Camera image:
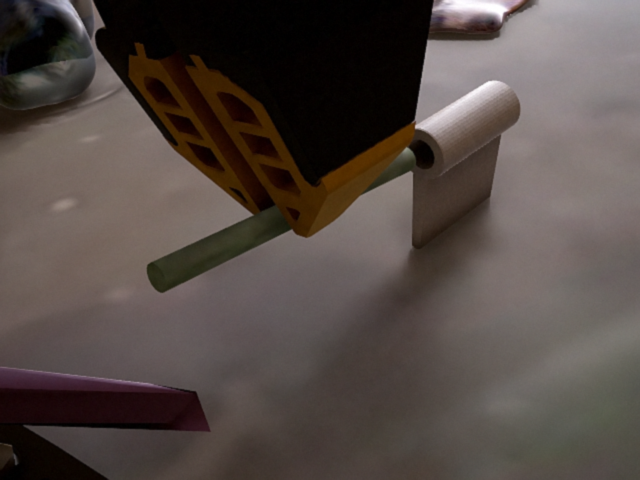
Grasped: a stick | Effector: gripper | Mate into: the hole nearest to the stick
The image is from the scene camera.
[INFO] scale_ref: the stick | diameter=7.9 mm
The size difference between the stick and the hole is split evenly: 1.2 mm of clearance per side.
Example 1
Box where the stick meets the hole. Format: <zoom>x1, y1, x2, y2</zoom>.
<zoom>380, 110, 480, 210</zoom>
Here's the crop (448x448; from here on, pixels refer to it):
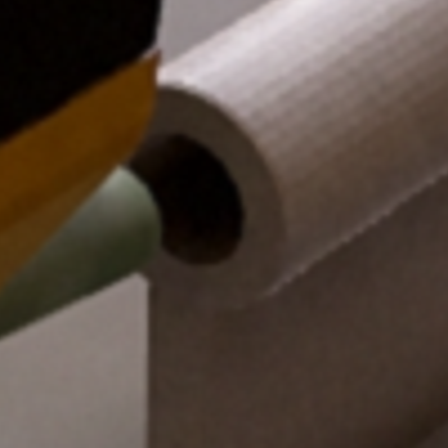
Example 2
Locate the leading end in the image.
(117, 219)
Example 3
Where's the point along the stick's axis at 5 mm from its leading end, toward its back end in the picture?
(71, 241)
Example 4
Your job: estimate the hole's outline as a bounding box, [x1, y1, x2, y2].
[128, 132, 244, 265]
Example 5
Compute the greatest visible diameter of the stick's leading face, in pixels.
112
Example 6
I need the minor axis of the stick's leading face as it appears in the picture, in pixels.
82
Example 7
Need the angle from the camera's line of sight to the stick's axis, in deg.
44
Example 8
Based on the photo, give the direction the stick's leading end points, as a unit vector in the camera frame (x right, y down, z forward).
[0.69, -0.36, 0.62]
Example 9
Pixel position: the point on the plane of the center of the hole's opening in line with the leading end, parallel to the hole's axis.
(186, 175)
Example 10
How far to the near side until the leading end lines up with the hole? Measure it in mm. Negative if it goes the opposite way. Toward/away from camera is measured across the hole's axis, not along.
-1.3
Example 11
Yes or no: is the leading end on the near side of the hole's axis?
yes
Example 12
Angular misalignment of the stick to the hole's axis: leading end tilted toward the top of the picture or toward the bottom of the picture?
down
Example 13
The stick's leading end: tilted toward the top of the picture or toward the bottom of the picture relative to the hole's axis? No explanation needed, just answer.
down
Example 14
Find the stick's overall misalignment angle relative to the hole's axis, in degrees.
6
